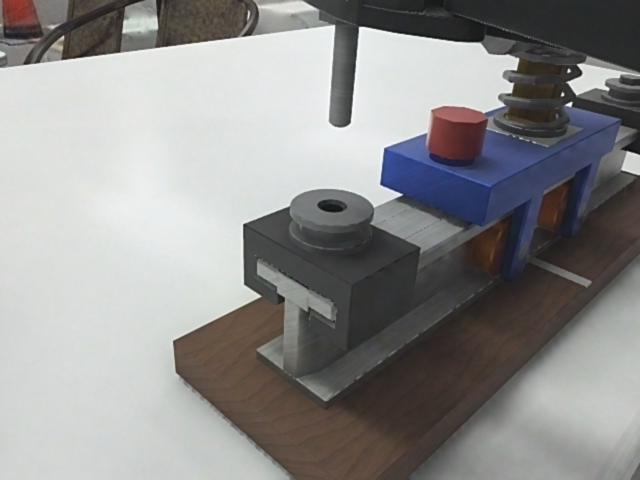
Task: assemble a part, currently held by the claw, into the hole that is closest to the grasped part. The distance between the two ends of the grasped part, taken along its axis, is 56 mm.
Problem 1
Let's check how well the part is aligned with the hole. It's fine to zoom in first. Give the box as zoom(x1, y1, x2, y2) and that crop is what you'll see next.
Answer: zoom(220, 0, 470, 250)
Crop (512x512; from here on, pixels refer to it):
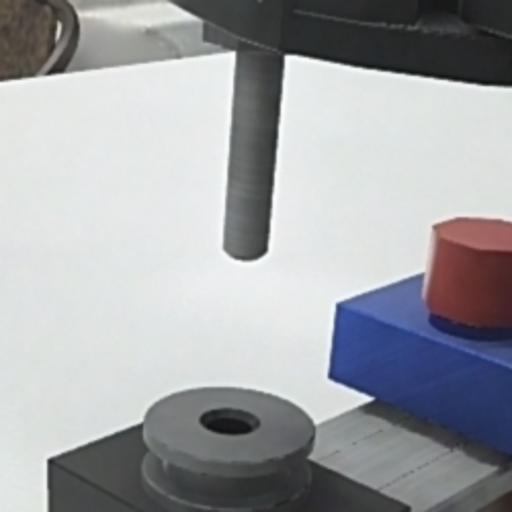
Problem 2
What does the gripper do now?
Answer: It's lined up and straight, so push it straight in.
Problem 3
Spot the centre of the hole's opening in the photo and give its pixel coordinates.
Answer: [229, 421]
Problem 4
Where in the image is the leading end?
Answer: [244, 256]
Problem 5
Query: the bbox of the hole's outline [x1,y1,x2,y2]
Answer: [204, 410, 255, 433]
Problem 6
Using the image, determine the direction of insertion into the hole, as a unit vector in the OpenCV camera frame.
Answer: [-0.05, 0.87, 0.49]
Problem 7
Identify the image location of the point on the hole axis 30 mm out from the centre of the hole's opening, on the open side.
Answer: [244, 208]
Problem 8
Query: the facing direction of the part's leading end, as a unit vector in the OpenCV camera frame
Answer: [-0.06, 0.87, 0.49]
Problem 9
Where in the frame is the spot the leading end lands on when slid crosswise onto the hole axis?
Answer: [241, 255]
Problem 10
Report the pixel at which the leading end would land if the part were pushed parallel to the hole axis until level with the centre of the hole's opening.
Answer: [232, 422]
